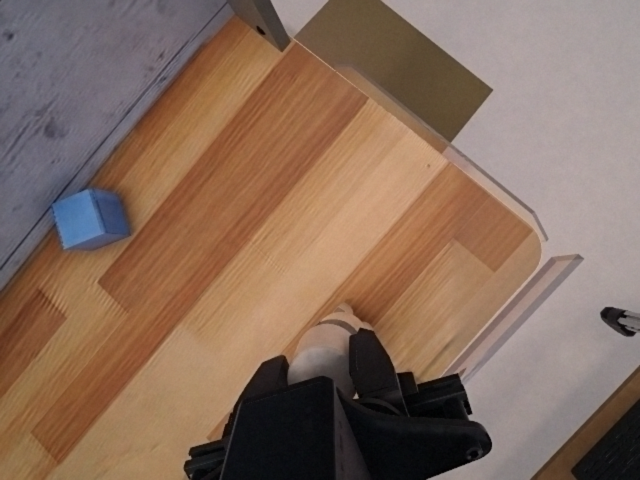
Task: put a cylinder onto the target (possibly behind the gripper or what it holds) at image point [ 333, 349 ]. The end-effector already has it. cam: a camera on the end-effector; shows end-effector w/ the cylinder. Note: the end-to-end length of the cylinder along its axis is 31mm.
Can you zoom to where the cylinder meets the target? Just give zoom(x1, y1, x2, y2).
zoom(260, 270, 400, 410)
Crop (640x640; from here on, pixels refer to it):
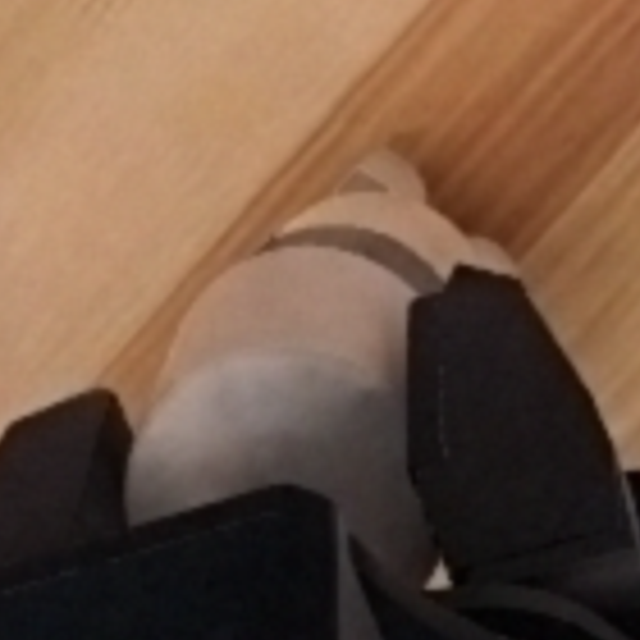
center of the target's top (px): (337, 361)
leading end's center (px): (312, 380)
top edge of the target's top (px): (337, 221)
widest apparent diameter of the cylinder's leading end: 285 px
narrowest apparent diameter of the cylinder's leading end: 270 px
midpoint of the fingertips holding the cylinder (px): (297, 419)
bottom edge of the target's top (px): (337, 501)
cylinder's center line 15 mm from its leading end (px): (300, 437)
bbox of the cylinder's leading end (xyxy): [171, 242, 455, 516]
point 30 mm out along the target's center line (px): (291, 423)
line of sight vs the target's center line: 13°
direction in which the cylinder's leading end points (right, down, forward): [0.09, -0.12, 0.99]
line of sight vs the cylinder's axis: 21°
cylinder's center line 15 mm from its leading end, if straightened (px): (288, 411)
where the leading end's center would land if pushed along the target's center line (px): (320, 370)
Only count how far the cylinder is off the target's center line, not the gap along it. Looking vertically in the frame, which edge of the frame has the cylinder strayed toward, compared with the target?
The bottom edge
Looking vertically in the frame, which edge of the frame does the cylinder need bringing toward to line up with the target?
The top edge
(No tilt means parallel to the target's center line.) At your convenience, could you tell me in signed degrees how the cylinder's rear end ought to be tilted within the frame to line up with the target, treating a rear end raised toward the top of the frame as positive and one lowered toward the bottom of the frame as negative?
+9°
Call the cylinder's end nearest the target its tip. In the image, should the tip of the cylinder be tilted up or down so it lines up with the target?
down
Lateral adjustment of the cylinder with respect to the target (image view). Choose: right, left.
Right
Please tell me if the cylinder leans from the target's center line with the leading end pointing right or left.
left
